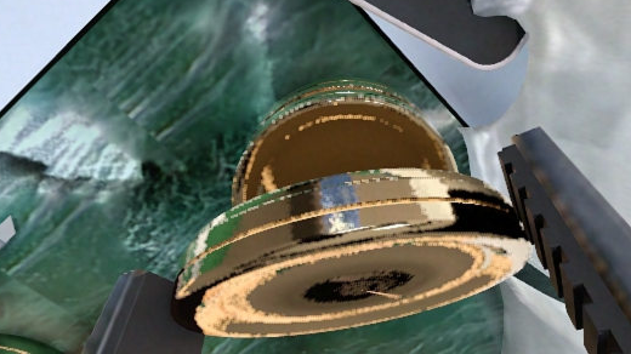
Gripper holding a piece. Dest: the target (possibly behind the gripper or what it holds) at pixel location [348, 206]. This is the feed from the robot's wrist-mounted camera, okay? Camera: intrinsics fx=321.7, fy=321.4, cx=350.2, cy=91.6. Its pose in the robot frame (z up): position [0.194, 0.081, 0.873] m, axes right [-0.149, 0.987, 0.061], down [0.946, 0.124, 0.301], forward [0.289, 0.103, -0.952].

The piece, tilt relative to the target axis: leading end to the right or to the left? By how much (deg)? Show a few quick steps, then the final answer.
Leading end at (353, 246)
10 mm back along its center line: (360, 295)
If it were straight, that would be at (356, 283)
The difference has a component of 2.7 px to the right
At about 4.71 px/mm, that's 2.7 / 4.71 = 0.6 mm
Its back end leans asin(0.6 / 10) = 3° that way, so its leading end points to the left
Answer: 3° left
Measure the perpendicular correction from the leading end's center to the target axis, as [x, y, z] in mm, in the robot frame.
[7.5, 1.4, 0.0]
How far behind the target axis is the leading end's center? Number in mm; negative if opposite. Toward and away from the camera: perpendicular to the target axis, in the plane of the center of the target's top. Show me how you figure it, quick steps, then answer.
Leading end at (353, 246), target at (348, 206)
Gap along the axis ≈ 24.9 mm
Pushed straight on, it lands at (347, 186)
Its miss has a component of 20.6 px toward the viewer
Scale that way ≈ 2.71 px/mm
Offset = 20.6 / 2.71 = 7.6 mm
Answer: -7.6
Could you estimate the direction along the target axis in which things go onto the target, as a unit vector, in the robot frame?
[0.00, 0.00, -1.00]
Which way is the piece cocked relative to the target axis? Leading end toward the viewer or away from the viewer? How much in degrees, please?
29° toward
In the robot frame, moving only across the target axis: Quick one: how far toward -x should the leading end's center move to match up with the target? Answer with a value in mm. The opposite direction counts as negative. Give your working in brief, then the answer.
Move to the right ≈ -0.3 mm, along [-0.22, 0.98, 0.00]
Move away from the viewer ≈ 7.6 mm, along [0.98, 0.22, 0.00]
x: -0.3 × -0.22 + 7.6 × 0.98 = 7.5 mm
Answer: -7.5
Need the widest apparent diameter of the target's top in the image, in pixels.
232
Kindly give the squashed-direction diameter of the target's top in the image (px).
195
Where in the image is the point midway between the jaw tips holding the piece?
(323, 190)
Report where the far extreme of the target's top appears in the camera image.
(356, 294)
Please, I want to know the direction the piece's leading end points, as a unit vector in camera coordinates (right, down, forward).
[-0.15, -0.72, 0.68]
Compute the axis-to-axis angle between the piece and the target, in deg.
29
